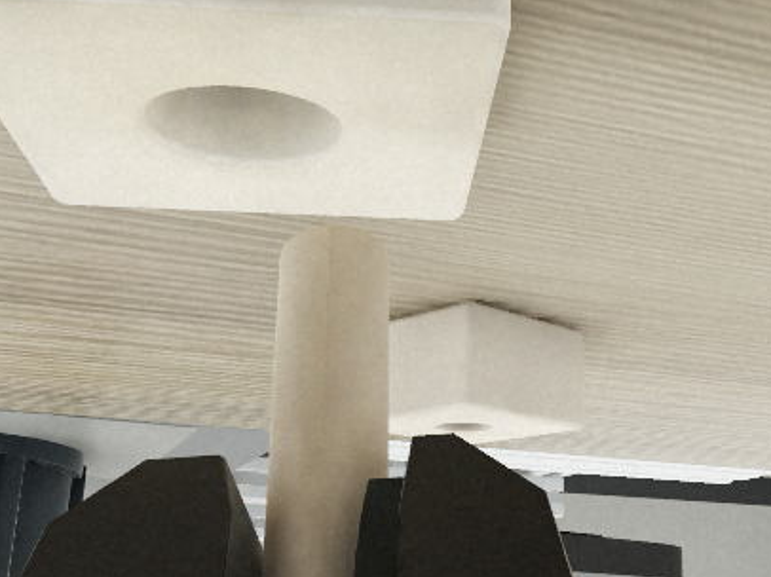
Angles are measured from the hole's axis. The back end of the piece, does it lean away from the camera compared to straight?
No
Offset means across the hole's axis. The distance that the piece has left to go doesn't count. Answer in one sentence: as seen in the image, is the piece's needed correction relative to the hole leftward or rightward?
Its needed correction is leftward.
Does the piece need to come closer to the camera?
No.
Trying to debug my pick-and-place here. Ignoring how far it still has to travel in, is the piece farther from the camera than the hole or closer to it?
Closer
